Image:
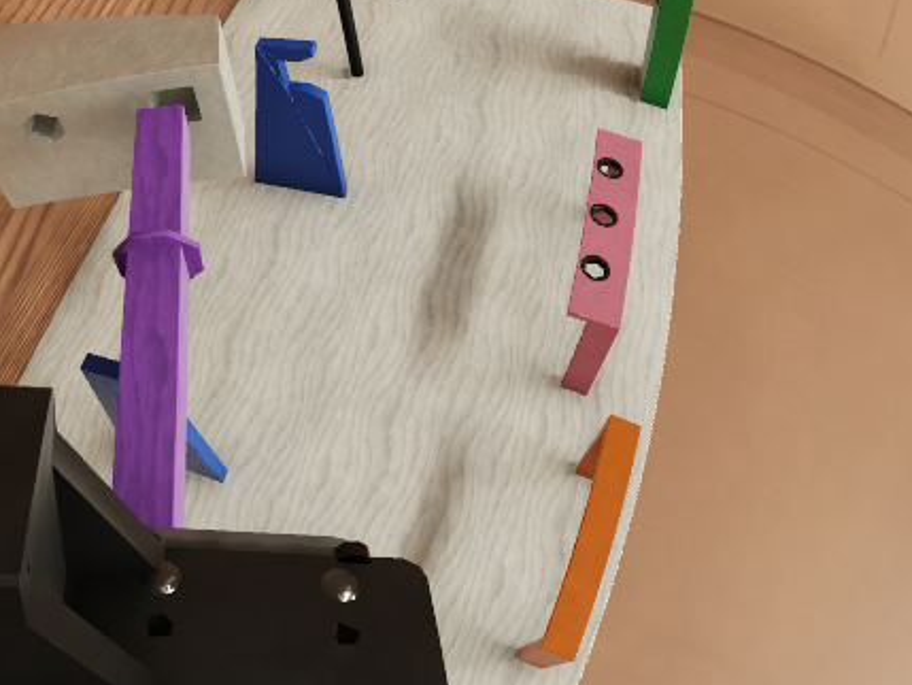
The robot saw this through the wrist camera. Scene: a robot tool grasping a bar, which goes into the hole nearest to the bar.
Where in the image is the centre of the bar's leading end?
[164, 122]
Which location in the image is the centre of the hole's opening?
[174, 106]
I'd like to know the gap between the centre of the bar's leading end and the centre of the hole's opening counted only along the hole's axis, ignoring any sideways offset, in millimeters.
8
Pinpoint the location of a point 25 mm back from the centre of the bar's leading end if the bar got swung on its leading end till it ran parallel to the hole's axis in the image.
[160, 179]
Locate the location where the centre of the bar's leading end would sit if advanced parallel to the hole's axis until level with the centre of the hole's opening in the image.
[165, 105]
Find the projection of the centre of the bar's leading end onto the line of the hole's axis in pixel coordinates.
[173, 123]
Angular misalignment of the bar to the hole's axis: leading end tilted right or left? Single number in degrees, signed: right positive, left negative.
-1.1
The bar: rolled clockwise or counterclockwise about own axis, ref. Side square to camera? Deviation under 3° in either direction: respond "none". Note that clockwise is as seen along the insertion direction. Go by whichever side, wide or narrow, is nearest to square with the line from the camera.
Counterclockwise
